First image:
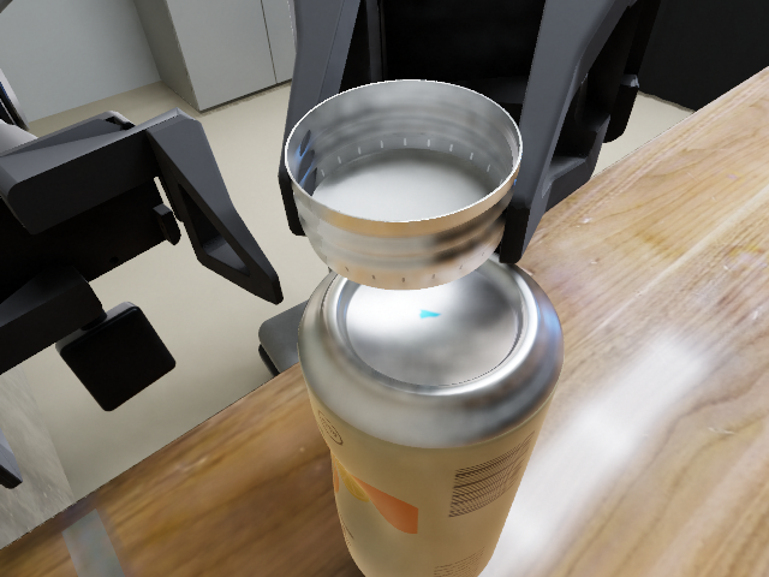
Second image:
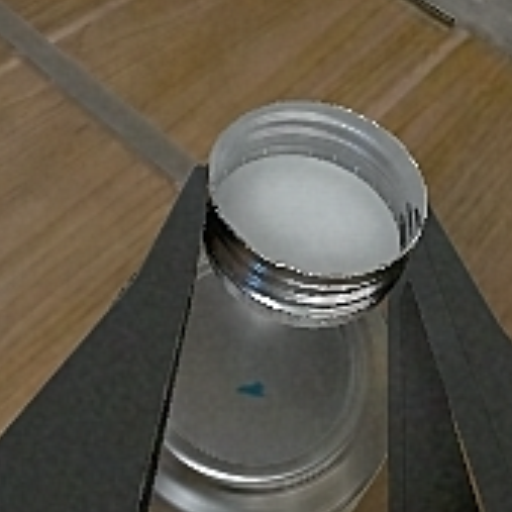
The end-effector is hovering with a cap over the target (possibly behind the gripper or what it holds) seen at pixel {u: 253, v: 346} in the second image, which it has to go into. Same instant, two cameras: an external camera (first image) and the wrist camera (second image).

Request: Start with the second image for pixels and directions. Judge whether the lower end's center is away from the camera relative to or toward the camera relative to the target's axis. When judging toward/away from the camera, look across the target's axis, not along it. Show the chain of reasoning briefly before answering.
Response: The second image: lower end at [301, 238], target at [253, 346]
The first image: lower end at [405, 217], target at [430, 305]
Let g be the gap along the axis, d the offset away from the second image's camera, and s the offset to the right in the second image
s ≈ 3.1 mm
In the second image it looks 20.4 mm out along the axis: 0.43 g + 0.9 d - 0.02 s = 20.4
In the first image it looks 16.3 mm out along the axis: 0.67 g - 0.7 d + 0.25 s = 16.3
Solving: g = 31.3 mm, d = 7.8 mm
So: away
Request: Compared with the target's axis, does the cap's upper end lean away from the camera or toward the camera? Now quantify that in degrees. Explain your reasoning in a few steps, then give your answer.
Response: If it were straight, the cap would be seen about 33° from end-on
It's seen about 38° from end-on
Its upper end leans 38 - 33 = 5° away from the camera, so its lower end points toward the camera
So: 5° away
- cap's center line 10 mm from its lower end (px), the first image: [403, 175]
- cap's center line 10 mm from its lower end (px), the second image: [311, 204]
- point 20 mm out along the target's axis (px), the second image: [266, 300]
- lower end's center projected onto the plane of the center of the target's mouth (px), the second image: [277, 317]
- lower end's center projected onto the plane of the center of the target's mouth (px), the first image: [405, 324]
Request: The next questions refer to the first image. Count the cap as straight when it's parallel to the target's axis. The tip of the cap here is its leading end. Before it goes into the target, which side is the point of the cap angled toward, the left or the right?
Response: It's angled toward the right.
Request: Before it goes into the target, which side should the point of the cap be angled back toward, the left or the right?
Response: It should be angled back toward the left.
